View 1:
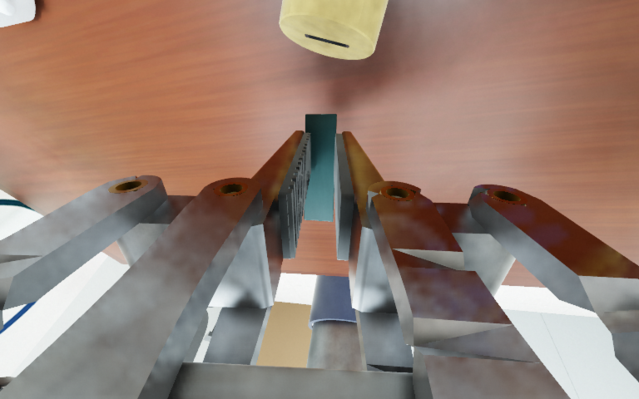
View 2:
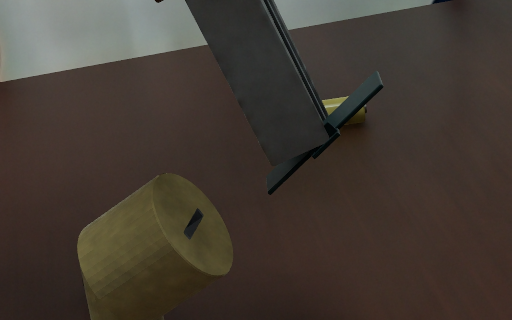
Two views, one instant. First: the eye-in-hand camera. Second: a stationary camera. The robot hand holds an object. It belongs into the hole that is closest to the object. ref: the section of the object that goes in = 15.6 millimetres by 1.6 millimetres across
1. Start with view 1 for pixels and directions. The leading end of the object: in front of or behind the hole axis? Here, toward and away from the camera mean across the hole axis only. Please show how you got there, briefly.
View 1: leading end at (321, 114), hole at (327, 41)
View 2: leading end at (267, 186), hole at (193, 223)
Let g be the gap along the axis, d the offset away from view 1's camera, and s the offset to the right in view 1
s ≈ 4.6 mm
In view 1 it looks 29.0 mm out along the axis: 0.95 g + 0.3 d - 0.01 s = 29.0
In view 2 it looks 3.6 mm across the axis (down is positive): 0.99 d - 0.13 s = 3.6
Solving: g = 29.2 mm, d = 4.2 mm
=> behind
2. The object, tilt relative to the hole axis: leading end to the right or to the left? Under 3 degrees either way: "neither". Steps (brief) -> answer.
Leading end at (321, 114)
50 mm back along its center line: (318, 214)
If it were straight, that would be at (299, 208)
The difference has a component of 19.2 px to the right
At about 1.86 px/mm, that's 19.2 / 1.86 = 10.3 mm
Its rear end leans asin(10.3 / 50) = 12° that way, so its leading end points to the left
=> left
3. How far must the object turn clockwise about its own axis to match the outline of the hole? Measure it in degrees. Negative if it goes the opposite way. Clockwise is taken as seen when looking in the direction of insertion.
7
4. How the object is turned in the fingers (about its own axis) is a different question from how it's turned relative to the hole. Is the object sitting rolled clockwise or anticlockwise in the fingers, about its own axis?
anticlockwise
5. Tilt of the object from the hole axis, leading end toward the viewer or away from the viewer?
away
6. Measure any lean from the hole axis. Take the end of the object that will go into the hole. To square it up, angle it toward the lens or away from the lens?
Toward the lens
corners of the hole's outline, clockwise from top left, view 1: (307, 34), (346, 44), (346, 47), (308, 37)
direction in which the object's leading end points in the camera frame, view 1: [0.02, -0.99, -0.17]
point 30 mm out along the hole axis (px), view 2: (258, 179)
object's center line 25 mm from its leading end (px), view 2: (319, 136)
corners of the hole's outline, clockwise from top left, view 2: (197, 209), (202, 216), (190, 238), (184, 231)
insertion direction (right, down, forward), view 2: [-0.75, 0.52, 0.42]
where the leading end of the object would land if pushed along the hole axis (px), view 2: (205, 228)
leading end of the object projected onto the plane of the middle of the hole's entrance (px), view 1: (336, 47)
